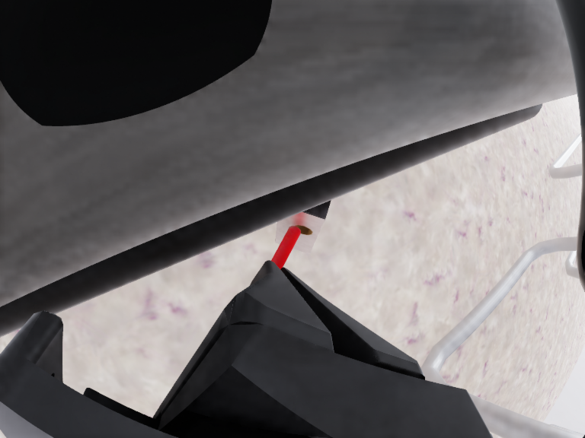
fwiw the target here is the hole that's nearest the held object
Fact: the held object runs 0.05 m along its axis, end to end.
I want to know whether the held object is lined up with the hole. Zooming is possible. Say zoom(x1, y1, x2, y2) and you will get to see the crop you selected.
zoom(270, 200, 370, 300)
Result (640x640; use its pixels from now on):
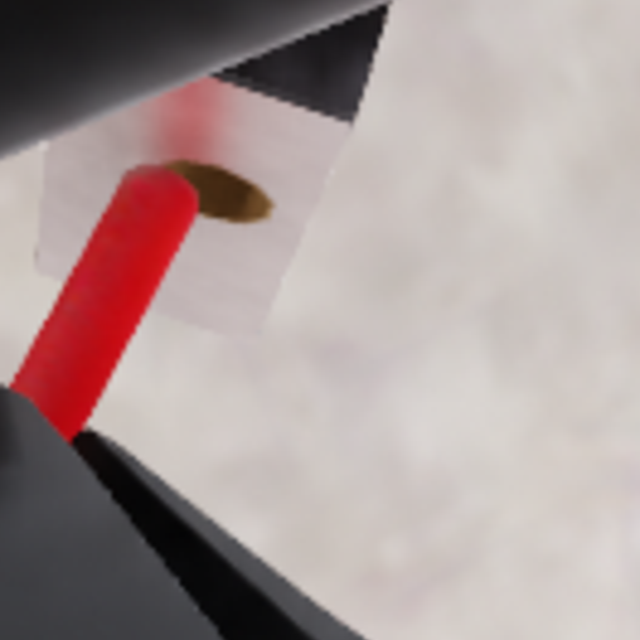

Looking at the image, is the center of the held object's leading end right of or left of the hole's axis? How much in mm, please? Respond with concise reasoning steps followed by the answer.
Leading end at (172, 174), hole at (213, 192)
Gap along the axis ≈ 1.1 mm
Pushed straight in, it lands at (176, 161)
Its miss has a component of 44.9 px left
Scale that way ≈ 13.33 px/mm
Offset = 44.9 / 13.33 = 3.4 mm
Answer: Left, 3.4 mm

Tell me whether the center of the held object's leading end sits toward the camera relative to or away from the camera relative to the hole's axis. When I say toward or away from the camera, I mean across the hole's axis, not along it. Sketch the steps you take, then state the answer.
Leading end at (172, 174), hole at (213, 192)
Gap along the axis ≈ 1.1 mm
Pushed straight in, it lands at (176, 161)
Its miss has a component of 17.8 px toward the camera
Scale that way ≈ 5.59 px/mm
Offset = 17.8 / 5.59 = 3.2 mm
Answer: Toward

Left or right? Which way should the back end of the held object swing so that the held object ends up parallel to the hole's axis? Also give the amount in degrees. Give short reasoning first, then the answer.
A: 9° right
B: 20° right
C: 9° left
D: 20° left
Leading end at (172, 174)
10 mm back along its center line: (109, 290)
If it were straight, that would be at (130, 293)
The difference has a component of 20.6 px left
At about 13.87 px/mm, that's 20.6 / 13.87 = 1.5 mm
Its back end leans asin(1.5 / 10) = 9° that way, so its leading end points right
Answer: A
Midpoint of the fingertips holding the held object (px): (3, 479)
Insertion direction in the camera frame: [0.31, -0.85, 0.44]
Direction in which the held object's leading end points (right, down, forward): [0.46, -0.84, 0.31]
